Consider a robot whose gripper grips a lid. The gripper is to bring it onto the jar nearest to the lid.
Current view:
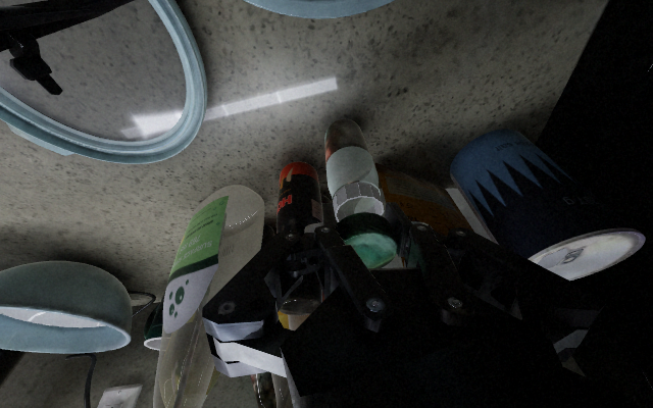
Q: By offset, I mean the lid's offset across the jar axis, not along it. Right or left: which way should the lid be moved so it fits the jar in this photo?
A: right
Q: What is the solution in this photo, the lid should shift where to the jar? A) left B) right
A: B
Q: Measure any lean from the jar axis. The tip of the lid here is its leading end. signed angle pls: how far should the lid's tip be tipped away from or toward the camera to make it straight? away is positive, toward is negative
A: -7°
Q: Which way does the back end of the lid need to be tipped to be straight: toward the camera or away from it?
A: The back end needs to be tipped away from the camera.
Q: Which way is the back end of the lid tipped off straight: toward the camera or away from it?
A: The back end is tipped toward the camera.
